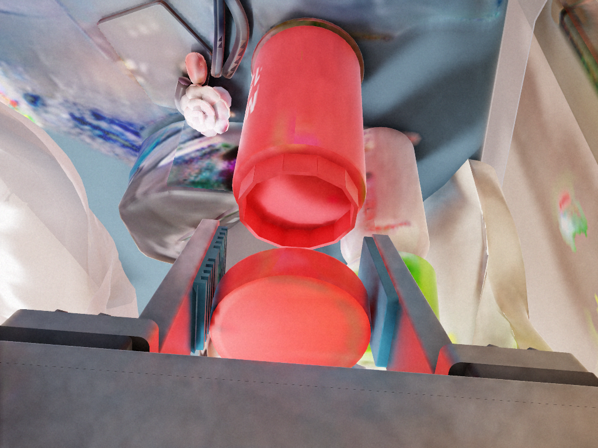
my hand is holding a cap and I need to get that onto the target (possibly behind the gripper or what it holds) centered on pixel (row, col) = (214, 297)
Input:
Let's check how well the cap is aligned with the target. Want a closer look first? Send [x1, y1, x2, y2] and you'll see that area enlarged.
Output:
[120, 130, 420, 430]
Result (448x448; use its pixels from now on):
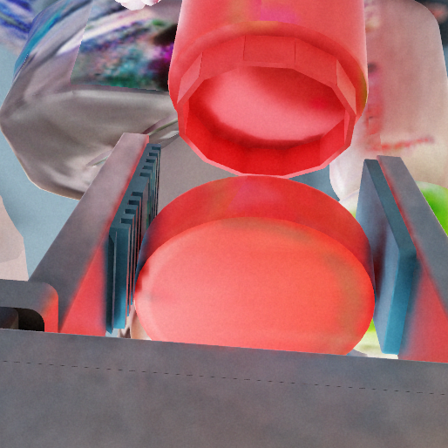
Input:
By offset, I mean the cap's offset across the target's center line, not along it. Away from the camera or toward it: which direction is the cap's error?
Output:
Away from the camera.
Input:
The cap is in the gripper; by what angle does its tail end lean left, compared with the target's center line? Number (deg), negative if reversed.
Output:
-1
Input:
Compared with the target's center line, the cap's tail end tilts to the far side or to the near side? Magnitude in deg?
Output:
near side, 15 deg
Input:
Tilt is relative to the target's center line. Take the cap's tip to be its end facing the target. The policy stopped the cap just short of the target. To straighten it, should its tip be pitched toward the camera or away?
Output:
Its tip should be pitched toward the camera.
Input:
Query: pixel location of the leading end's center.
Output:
(256, 264)
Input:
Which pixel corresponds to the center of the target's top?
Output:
(265, 125)
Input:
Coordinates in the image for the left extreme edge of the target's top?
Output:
(175, 119)
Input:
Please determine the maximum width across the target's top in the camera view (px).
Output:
179 px
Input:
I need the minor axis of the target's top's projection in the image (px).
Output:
116 px
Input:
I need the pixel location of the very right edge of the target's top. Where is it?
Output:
(355, 131)
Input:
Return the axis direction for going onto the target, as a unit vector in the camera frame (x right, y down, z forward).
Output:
[0.05, -0.77, 0.64]
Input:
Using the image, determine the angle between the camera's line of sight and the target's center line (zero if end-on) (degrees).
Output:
49 deg
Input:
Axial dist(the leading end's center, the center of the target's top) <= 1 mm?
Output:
no
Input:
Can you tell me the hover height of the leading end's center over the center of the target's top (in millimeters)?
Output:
33 mm
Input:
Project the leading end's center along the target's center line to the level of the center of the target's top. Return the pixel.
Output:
(264, 139)
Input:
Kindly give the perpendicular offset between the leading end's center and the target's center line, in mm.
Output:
5 mm
